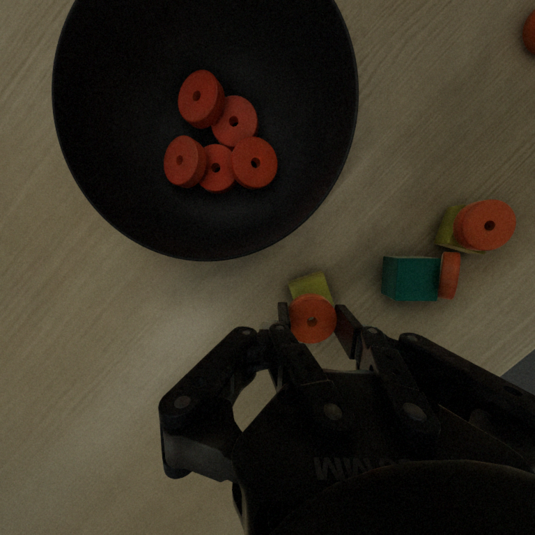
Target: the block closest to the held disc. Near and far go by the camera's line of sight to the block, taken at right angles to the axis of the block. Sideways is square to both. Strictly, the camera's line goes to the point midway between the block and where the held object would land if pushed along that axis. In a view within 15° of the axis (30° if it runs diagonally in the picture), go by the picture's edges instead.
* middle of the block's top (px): (311, 294)
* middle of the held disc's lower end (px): (309, 315)
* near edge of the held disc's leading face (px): (299, 295)
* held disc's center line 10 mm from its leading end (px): (311, 321)
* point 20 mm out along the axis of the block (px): (314, 300)
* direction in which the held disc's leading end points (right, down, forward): [0.00, -0.23, 0.97]
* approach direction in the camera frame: [0.05, -0.12, 0.99]
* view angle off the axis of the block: 16°
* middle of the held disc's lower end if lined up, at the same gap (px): (314, 300)
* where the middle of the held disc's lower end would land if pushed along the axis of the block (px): (306, 307)

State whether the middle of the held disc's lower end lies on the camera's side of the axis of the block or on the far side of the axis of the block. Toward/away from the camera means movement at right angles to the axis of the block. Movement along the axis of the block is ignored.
far side

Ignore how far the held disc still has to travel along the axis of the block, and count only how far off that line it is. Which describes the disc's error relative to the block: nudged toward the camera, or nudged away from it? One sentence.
It's nudged away from the camera.

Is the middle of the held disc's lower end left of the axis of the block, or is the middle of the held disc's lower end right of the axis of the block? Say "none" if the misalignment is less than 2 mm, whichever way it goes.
left
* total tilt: 7°
